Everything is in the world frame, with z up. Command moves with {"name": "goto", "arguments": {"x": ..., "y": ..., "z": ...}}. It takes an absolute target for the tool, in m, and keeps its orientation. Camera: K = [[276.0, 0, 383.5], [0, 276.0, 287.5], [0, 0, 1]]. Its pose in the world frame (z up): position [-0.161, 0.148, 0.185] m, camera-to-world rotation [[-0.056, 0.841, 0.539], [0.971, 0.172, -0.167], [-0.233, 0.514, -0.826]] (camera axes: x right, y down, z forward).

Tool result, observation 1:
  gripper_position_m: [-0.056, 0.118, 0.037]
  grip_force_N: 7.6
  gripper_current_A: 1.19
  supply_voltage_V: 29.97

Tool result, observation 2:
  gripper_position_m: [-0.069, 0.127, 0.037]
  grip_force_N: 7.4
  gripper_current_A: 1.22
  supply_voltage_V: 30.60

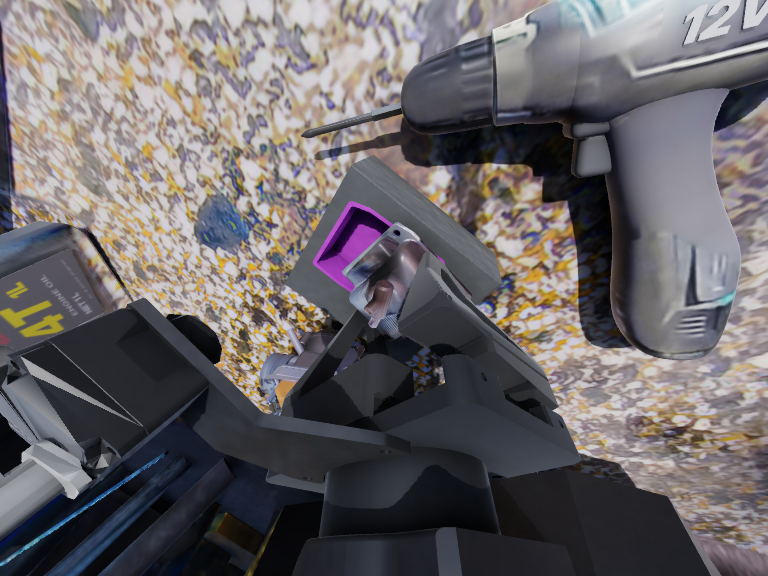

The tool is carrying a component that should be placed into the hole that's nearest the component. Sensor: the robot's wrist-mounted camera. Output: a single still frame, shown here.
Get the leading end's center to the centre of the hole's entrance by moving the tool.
{"name": "goto", "arguments": {"x": -0.074, "y": 0.103, "z": 0.028}}

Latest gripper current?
1.22 A
